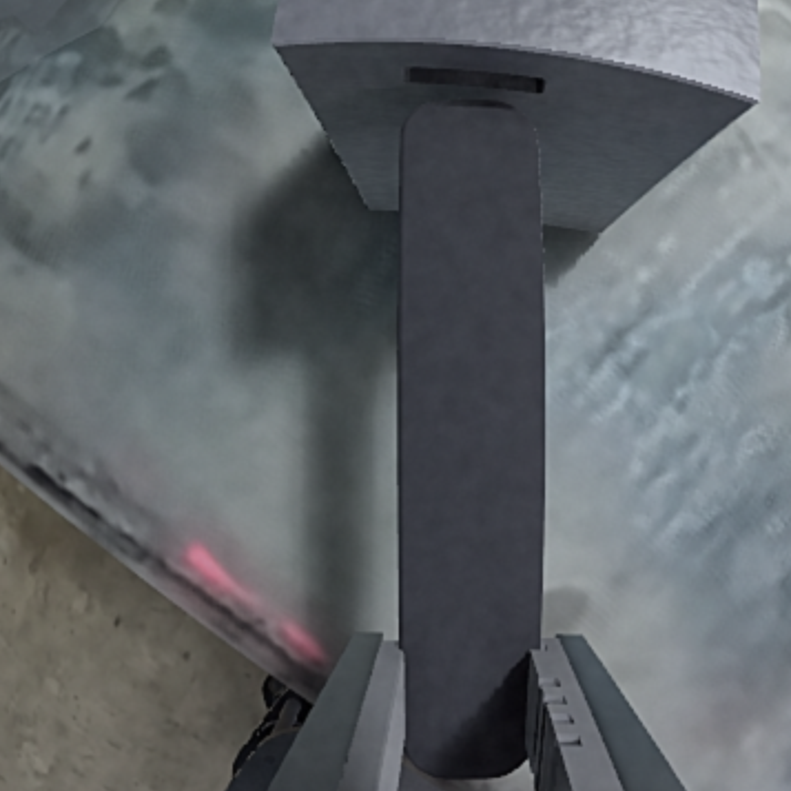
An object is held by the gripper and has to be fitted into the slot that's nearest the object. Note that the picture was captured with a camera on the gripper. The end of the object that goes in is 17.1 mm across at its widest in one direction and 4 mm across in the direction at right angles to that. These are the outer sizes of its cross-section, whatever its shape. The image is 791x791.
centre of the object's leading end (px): [468, 105]
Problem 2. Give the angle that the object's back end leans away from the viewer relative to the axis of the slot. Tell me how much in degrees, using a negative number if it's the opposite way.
-11
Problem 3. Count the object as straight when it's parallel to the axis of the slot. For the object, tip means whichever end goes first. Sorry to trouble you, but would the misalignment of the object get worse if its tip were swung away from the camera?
Yes
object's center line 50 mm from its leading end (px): [469, 471]
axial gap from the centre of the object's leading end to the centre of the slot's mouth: 3 mm
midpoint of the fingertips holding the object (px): [468, 679]
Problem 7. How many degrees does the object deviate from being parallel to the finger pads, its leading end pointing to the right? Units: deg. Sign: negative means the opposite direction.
0
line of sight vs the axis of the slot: 63°
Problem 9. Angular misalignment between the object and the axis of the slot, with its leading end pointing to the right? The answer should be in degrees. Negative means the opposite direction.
-5
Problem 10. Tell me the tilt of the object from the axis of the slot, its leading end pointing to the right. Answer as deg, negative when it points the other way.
-5
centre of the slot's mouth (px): [473, 78]
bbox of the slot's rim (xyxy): [399, 66, 547, 94]
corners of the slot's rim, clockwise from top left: [399, 66], [547, 79], [542, 94], [402, 82]
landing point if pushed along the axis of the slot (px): [470, 84]
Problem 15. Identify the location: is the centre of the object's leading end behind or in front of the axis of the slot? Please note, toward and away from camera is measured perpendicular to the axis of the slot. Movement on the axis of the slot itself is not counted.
behind
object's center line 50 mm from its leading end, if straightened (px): [435, 465]
